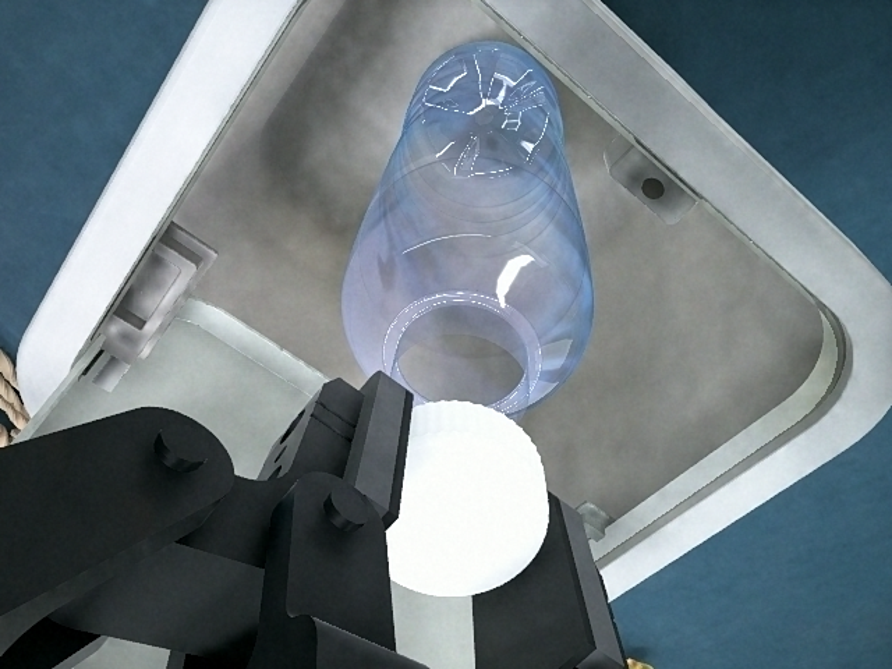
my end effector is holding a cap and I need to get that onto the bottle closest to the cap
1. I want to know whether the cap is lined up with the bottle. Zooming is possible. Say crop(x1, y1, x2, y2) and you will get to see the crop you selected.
crop(180, 160, 670, 650)
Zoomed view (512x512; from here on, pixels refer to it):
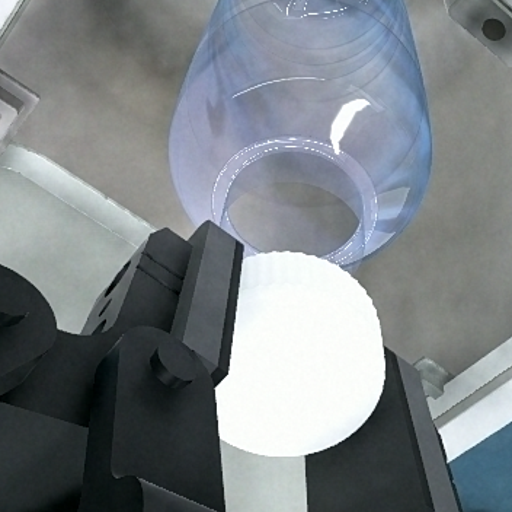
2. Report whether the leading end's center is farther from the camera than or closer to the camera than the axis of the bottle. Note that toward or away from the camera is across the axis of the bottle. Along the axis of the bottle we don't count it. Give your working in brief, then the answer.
Leading end at (282, 336), bottle at (293, 211)
Gap along the axis ≈ 23.9 mm
Pushed straight on, it lands at (291, 247)
Its miss has a component of 36.3 px farther from the camera
Scale that way ≈ 4.34 px/mm
Offset = 36.3 / 4.34 = 8.4 mm
Answer: farther
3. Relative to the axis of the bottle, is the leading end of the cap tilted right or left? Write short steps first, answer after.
Leading end at (282, 336)
10 mm back along its center line: (282, 374)
If it were straight, that would be at (278, 383)
The difference has a component of 3.2 px right
At about 6.6 px/mm, that's 3.2 / 6.6 = 0.5 mm
Its back end leans asin(0.5 / 10) = 3° that way, so its leading end points left
Answer: left
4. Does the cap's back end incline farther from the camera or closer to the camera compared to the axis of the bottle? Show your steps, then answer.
If it were straight, the cap would be seen about 44° from end-on
It's seen about 33° from end-on
Its back end leans 44 - 33 = 11° closer to the camera, so its leading end points farther from the camera
Answer: closer
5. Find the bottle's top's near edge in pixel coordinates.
(300, 137)
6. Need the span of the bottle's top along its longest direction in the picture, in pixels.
168 px
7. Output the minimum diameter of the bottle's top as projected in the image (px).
138 px
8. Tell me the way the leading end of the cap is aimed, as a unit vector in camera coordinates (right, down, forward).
[0.01, -0.38, 0.93]
